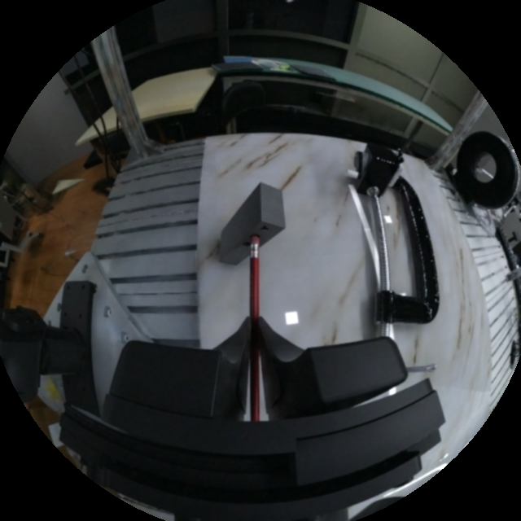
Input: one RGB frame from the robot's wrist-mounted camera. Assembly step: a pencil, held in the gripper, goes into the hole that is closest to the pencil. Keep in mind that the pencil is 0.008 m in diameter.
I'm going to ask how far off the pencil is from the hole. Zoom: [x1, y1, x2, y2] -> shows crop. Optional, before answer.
[220, 200, 320, 300]
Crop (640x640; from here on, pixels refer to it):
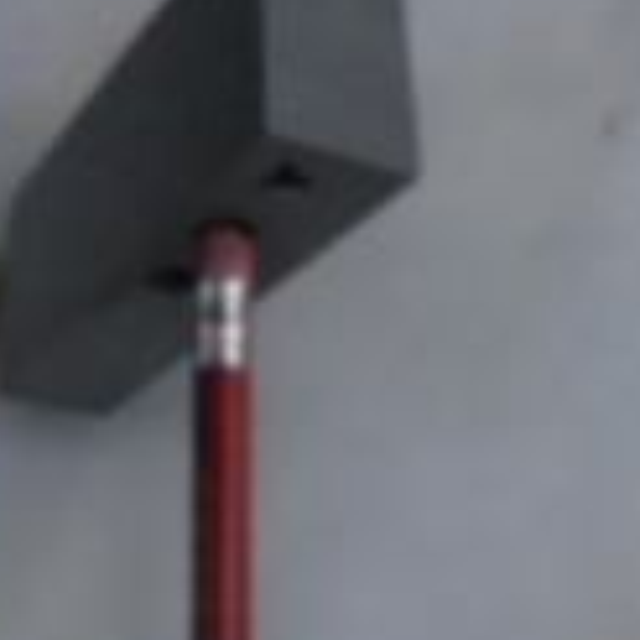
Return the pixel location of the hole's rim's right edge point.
(256, 232)
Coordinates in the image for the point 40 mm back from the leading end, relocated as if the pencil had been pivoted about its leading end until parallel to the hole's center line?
(224, 526)
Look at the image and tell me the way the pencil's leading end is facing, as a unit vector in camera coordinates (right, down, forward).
[-0.01, -0.94, 0.33]
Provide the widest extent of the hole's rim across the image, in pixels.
65 px
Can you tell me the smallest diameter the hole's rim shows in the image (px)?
31 px
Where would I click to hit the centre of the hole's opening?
(224, 233)
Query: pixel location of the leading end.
(222, 238)
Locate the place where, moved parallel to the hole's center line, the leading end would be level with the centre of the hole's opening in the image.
(222, 233)
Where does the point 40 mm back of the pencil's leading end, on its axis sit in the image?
(221, 529)
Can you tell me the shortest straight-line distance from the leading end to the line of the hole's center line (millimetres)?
0.2 mm
